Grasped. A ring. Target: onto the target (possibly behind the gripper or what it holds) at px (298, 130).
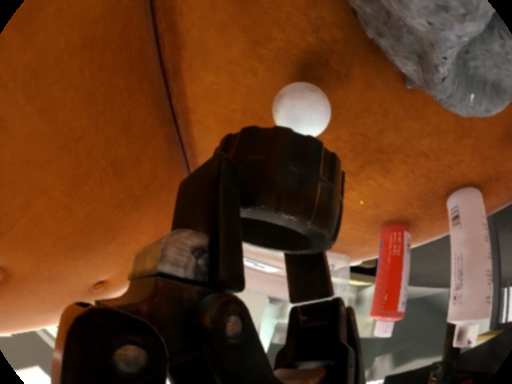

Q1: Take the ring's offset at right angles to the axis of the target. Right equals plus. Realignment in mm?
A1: 5.9 mm

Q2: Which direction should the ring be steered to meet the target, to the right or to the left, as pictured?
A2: It should be steered to the right.

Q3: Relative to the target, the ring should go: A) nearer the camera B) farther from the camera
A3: B

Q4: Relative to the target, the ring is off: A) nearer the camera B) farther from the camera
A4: A

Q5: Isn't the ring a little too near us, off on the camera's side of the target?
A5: Yes
